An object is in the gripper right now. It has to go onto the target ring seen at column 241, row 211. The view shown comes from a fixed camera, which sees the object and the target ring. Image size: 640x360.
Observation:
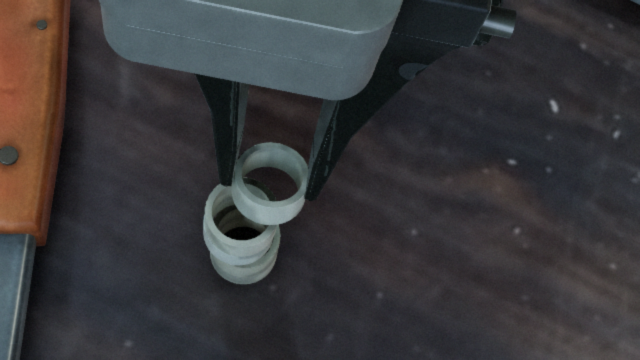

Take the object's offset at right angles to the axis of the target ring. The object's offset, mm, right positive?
6.7 mm
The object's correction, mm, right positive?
-6.7 mm
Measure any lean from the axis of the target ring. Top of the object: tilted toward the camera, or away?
Away
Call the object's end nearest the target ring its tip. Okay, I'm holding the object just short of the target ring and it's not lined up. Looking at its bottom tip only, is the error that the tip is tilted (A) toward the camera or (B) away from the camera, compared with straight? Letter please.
A
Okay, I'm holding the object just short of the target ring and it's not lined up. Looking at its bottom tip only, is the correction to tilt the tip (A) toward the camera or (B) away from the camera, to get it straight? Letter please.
B
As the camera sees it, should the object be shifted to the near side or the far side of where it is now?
the near side
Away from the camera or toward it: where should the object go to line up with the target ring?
Toward it
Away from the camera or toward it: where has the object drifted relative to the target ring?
Away from it
